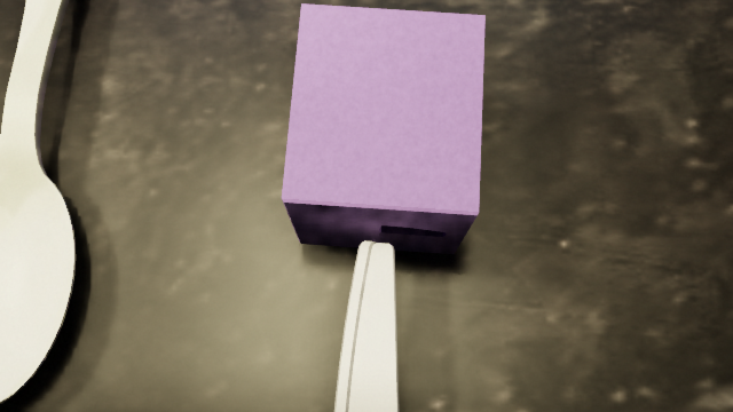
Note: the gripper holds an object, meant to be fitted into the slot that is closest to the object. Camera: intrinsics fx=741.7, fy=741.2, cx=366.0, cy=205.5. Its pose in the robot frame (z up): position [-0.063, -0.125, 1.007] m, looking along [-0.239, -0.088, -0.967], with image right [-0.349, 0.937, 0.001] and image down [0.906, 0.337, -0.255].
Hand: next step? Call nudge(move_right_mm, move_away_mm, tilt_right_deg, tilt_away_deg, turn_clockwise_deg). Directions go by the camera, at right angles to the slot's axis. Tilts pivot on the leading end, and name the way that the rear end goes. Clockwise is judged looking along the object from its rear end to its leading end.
nudge(7.0, -1.3, 0, 1, 0)
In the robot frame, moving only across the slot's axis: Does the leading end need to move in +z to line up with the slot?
yes
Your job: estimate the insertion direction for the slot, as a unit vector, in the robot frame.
[-0.96, -0.28, 0.00]
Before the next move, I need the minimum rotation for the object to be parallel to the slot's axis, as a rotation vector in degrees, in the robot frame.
[0, 1, 0]
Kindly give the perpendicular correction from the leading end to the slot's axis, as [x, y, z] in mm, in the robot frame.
[-2.0, 6.6, 1.5]
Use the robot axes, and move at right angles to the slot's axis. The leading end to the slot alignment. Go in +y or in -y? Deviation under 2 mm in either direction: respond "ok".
+y
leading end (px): (376, 243)
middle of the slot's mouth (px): (412, 231)
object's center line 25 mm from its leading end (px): (367, 370)
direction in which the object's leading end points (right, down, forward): [0.07, -0.96, 0.26]
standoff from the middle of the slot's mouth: 3 mm
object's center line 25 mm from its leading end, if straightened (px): (368, 370)
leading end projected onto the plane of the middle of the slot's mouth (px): (377, 230)
